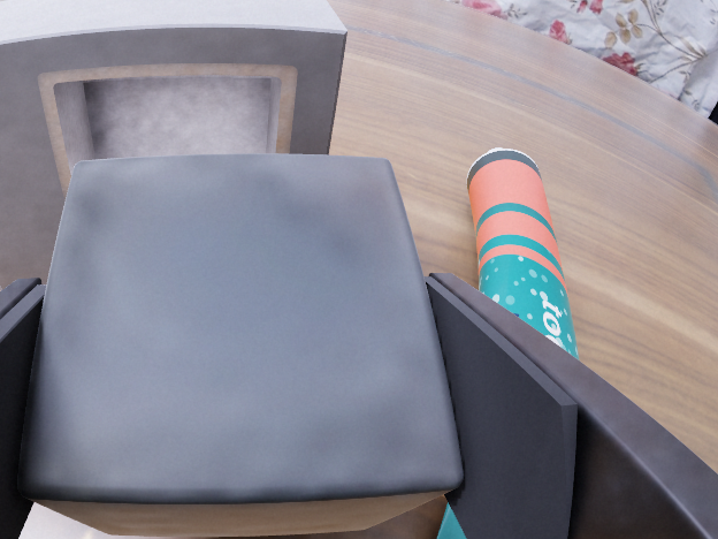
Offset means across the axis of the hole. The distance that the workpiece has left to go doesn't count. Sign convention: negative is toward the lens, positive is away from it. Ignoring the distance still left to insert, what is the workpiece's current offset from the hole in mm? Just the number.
-7
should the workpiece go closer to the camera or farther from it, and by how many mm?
farther from the camera, 7 mm
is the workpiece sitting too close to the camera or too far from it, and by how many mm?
too close to the camera, 7 mm
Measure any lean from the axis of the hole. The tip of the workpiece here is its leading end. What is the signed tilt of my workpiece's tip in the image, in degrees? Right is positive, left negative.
-2°
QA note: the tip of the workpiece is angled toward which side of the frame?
Left
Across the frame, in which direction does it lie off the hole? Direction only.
right
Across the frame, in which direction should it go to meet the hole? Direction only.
left
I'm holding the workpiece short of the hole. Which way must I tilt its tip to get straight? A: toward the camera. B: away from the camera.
B
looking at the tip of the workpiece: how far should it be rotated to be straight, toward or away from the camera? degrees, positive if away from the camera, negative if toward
+10°
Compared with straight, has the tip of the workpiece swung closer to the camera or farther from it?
closer
